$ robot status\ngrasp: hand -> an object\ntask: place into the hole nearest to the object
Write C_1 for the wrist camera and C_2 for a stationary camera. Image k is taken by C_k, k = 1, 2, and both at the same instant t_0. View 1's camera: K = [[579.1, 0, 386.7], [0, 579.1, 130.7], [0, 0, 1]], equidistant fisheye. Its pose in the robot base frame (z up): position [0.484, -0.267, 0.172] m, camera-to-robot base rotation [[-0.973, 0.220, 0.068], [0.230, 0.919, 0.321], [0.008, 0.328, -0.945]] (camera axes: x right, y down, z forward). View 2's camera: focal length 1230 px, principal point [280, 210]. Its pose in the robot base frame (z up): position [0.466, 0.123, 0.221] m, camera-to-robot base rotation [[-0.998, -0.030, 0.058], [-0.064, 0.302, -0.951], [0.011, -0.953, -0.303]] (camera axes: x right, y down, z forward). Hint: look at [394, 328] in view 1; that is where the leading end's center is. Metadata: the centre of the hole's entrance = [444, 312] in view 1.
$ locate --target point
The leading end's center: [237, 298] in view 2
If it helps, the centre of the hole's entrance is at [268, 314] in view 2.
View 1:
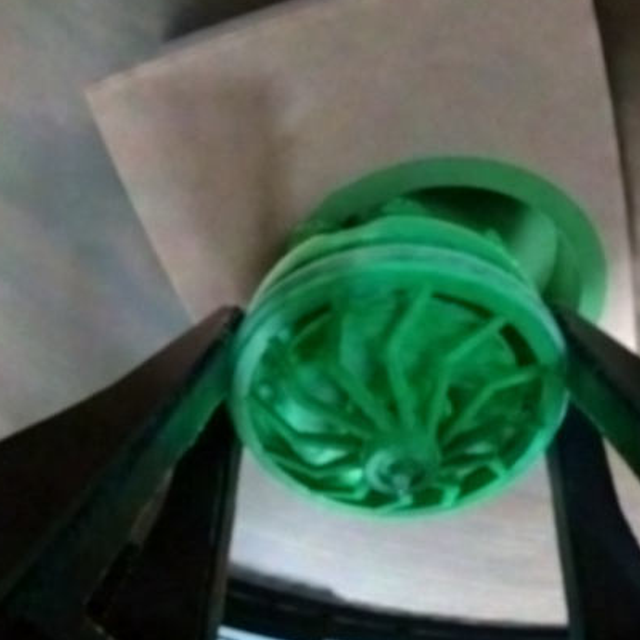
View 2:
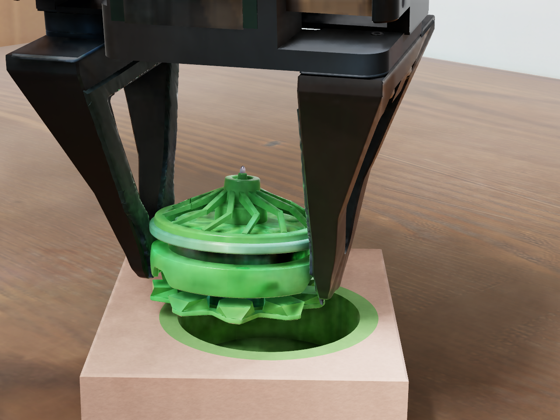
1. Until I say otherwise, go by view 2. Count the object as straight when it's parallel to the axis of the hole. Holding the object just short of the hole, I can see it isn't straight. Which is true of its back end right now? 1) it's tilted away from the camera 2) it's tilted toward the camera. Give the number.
1
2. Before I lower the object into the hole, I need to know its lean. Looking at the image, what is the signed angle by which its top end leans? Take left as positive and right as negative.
-1.9°
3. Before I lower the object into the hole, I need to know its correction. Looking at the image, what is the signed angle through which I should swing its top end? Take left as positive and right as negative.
1.9°
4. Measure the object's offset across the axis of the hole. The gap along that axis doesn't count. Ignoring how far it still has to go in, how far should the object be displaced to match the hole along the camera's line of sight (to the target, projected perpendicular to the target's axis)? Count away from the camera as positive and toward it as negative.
-2.4 mm
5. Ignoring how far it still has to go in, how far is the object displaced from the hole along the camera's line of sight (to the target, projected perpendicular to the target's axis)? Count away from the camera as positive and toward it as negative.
+2.4 mm
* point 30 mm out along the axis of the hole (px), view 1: [462, 435]
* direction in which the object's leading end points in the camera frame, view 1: [-0.01, -0.23, 0.97]
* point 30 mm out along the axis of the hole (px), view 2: [269, 214]
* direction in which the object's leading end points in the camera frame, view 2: [-0.04, 0.98, 0.21]
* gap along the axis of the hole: 3.7 mm
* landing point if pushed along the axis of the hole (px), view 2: [237, 310]
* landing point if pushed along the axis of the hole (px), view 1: [394, 315]
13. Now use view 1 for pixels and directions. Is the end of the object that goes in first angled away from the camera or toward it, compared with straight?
away
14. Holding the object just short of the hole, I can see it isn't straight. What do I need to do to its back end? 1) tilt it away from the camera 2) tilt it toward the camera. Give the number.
1
